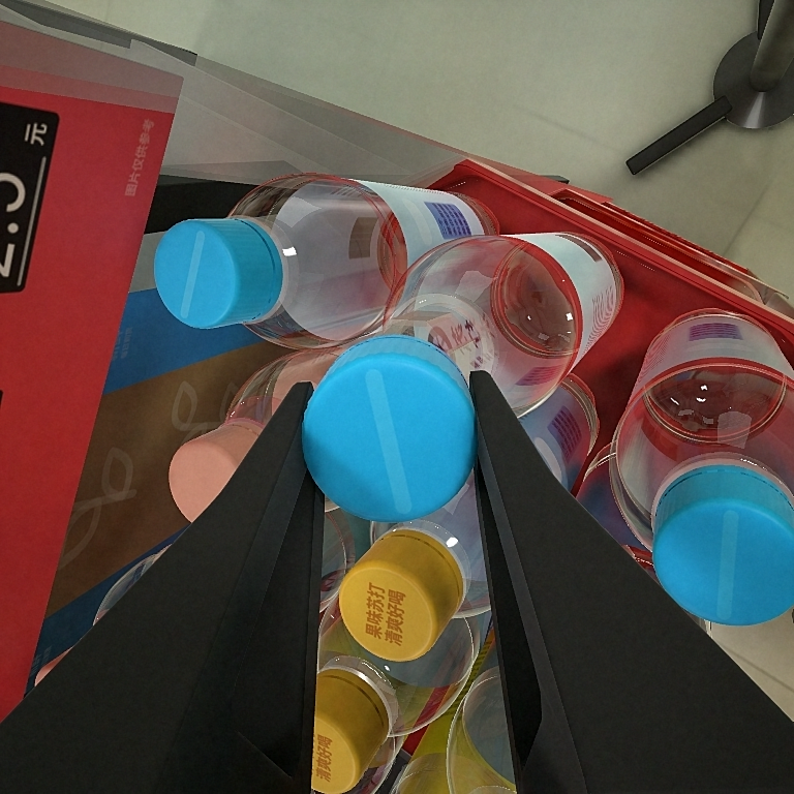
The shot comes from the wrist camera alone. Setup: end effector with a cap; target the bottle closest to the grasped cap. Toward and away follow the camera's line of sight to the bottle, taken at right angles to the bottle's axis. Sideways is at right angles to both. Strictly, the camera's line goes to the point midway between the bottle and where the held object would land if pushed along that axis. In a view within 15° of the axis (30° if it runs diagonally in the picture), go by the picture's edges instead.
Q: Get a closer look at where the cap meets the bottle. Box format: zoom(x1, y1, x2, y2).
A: zoom(160, 180, 550, 570)
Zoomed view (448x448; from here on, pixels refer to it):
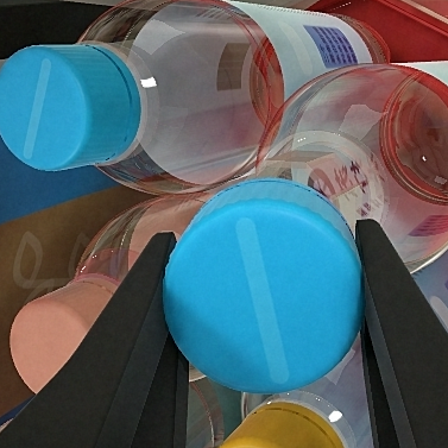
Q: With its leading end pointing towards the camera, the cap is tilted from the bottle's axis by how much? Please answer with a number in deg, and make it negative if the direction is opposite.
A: -20
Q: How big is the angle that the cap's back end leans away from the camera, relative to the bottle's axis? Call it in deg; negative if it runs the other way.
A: -20
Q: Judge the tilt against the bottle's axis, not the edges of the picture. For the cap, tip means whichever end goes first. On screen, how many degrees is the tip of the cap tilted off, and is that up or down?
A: 10°, up
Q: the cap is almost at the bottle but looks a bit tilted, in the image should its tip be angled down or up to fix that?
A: its tip should be angled down.
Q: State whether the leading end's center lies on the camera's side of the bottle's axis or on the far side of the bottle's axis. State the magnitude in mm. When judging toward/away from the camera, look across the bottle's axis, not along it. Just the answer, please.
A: Camera's side, 8 mm
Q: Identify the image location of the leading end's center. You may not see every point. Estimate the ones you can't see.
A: (269, 266)
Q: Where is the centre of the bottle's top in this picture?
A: (284, 214)
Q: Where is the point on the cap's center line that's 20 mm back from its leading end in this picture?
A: (263, 301)
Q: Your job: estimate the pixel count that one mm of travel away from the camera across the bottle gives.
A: 4.3
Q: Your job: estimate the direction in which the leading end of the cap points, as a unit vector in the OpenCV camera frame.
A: [0.04, -0.23, 0.97]
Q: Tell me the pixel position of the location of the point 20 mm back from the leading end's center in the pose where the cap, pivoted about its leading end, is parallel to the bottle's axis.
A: (210, 302)
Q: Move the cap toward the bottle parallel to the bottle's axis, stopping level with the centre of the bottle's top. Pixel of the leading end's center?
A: (332, 227)
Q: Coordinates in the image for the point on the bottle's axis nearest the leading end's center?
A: (212, 250)
